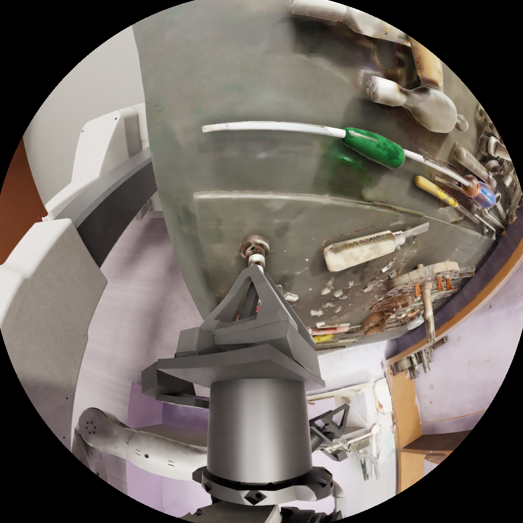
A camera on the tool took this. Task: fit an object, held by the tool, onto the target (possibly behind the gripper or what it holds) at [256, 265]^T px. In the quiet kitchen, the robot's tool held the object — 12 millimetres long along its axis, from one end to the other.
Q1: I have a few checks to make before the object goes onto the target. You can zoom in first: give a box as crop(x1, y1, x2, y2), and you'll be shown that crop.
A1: crop(200, 200, 300, 300)
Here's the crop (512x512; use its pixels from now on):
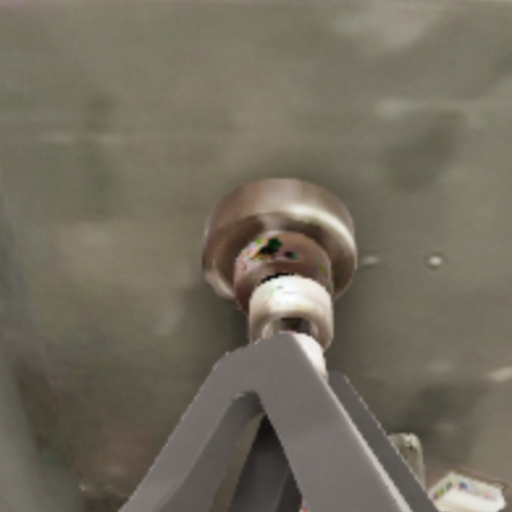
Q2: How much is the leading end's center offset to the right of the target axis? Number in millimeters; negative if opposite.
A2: 0.0
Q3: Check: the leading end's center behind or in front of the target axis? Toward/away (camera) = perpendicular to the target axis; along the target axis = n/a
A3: in front
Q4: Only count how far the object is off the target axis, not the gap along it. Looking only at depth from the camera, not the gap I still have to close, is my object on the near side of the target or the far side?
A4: It's on the near side.
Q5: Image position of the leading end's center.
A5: [290, 353]
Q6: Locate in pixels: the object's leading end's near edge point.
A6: [290, 329]
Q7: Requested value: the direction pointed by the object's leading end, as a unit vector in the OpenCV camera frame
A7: [-0.08, -0.64, 0.76]
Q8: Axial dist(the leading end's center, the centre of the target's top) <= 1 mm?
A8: no
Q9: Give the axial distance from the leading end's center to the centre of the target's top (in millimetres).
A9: 6.4
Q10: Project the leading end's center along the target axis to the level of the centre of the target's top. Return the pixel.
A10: [290, 327]
